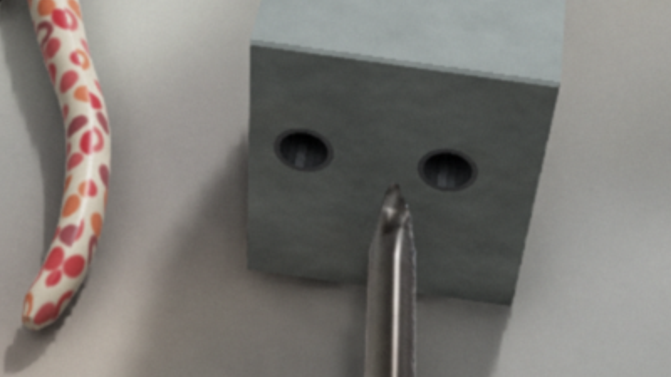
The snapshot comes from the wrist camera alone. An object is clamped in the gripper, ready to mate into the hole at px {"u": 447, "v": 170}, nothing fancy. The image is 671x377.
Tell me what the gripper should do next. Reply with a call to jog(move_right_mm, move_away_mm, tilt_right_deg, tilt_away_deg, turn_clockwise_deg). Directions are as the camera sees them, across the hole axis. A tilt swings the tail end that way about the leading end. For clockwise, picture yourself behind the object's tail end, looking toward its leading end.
jog(6.1, 7.3, -6, 4, 0)
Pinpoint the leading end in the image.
[393, 186]
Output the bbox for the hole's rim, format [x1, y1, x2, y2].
[423, 152, 472, 187]
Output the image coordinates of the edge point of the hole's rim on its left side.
[423, 166]
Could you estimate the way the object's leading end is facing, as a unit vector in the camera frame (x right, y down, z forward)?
[0.01, -0.69, 0.73]
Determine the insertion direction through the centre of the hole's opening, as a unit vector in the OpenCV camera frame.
[0.11, -0.73, 0.67]
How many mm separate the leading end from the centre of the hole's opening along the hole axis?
11.2 mm
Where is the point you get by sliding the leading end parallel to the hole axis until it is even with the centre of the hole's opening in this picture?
[404, 121]
